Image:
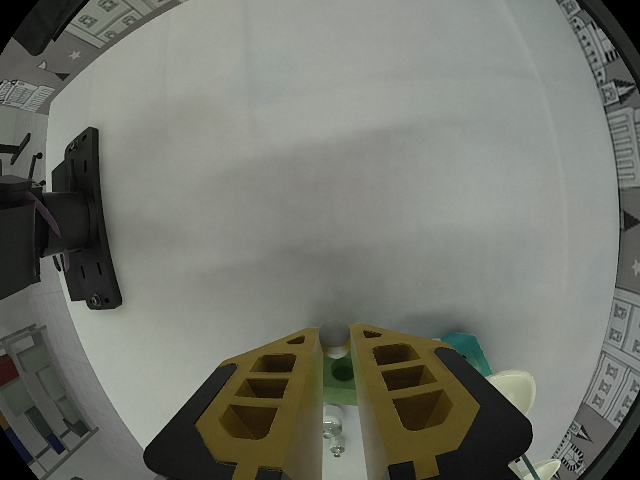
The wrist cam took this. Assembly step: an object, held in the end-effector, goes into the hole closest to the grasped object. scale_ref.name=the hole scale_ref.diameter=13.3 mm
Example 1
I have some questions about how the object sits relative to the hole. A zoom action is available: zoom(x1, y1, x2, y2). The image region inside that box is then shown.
zoom(290, 310, 400, 420)
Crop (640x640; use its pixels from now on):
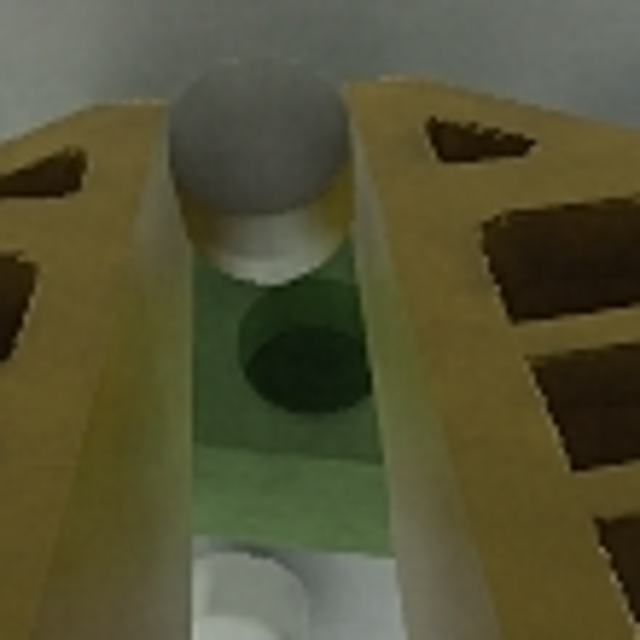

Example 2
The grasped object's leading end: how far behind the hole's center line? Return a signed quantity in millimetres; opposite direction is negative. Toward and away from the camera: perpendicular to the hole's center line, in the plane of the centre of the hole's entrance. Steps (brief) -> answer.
Leading end at [274, 257], hole at [314, 344]
Gap along the axis ≈ 25.7 mm
Pushed straight in, it lands at [276, 385]
Its miss has a component of 41.6 px toward the viewer
Scale that way ≈ 10.49 px/mm
Offset = 41.6 / 10.49 = 4.0 mm
So: -4.0

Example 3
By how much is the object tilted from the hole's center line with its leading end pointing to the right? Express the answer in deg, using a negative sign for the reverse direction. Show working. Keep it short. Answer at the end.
Leading end at [274, 257]
10 mm back along its center line: [266, 196]
If it were straight, that would be at [273, 190]
The difference has a component of 6.9 px to the left
At about 15.54 px/mm, that's 6.9 / 15.54 = 0.4 mm
Its back end leans asin(0.4 / 10) = 2° that way, so its leading end points to the right
So: +2
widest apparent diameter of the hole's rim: 156 px
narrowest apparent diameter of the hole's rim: 138 px
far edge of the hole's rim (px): [315, 276]
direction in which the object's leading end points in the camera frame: [0.11, 0.76, 0.64]
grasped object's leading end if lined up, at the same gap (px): [320, 208]
